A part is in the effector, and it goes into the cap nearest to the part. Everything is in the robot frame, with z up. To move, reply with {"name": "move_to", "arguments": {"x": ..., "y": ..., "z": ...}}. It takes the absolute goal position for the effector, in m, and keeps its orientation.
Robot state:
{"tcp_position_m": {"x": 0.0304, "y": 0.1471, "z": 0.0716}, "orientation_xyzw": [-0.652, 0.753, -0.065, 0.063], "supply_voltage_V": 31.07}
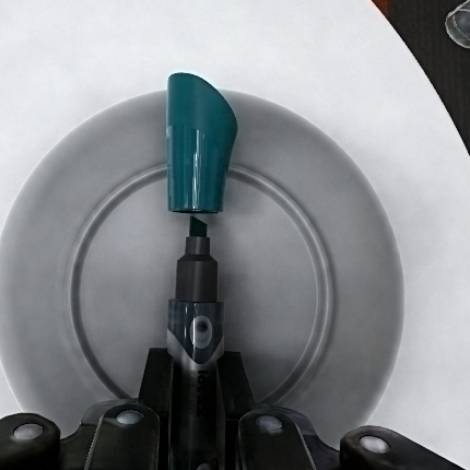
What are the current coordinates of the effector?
{"x": 0.0304, "y": 0.1471, "z": 0.0716}
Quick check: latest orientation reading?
[-0.652, 0.753, -0.065, 0.063]
